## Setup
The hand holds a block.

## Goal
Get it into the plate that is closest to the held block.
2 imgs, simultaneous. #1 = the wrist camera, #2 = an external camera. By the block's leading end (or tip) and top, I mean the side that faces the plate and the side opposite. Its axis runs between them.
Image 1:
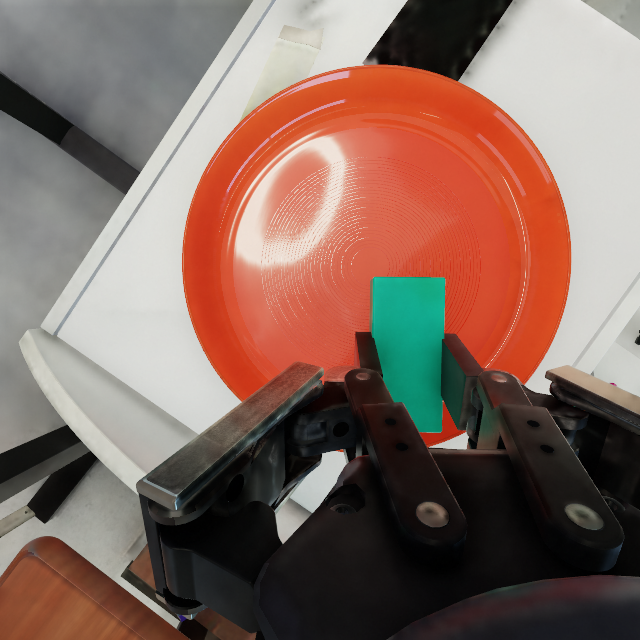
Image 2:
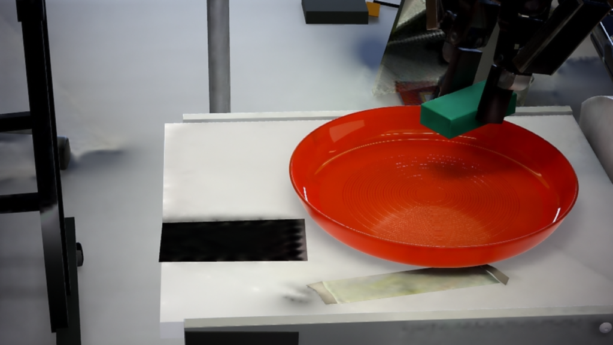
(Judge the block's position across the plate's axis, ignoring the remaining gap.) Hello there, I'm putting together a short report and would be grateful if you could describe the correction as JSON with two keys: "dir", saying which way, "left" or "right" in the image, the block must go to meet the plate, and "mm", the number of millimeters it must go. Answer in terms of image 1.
{"dir": "left", "mm": 10}
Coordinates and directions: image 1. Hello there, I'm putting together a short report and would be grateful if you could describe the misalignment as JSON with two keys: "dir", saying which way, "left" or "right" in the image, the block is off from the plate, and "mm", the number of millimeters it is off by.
{"dir": "right", "mm": 10}
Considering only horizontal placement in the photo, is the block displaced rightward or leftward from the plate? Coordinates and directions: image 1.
It's displaced rightward.
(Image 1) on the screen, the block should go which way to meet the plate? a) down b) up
b
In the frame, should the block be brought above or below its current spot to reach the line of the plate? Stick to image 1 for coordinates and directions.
Above
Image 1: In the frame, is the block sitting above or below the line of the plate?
Below
